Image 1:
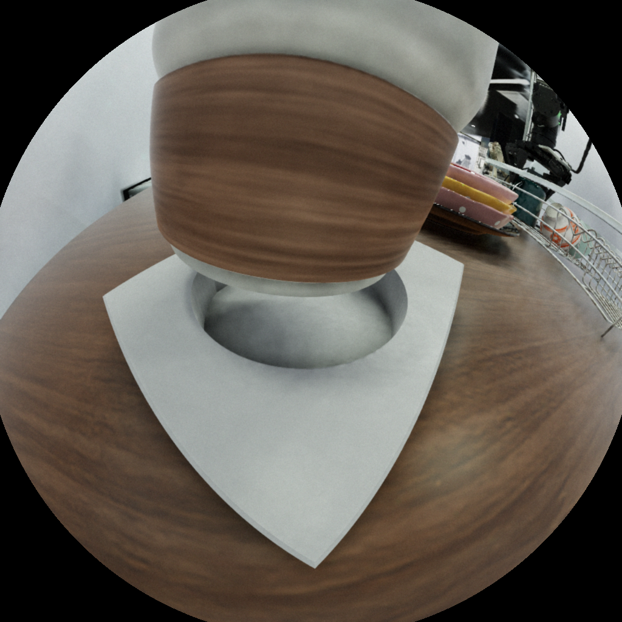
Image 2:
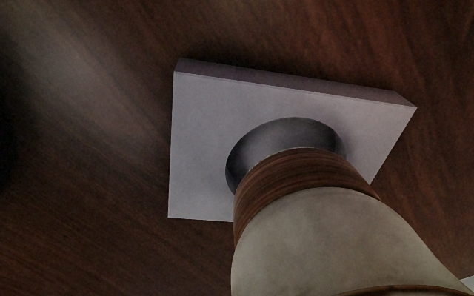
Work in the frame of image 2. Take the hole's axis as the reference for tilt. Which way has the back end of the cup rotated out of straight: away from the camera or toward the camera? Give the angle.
Toward the camera, 8°
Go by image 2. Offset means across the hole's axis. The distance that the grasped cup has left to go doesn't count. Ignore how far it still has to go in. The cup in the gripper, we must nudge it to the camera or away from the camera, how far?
To the camera, 5.7 mm.
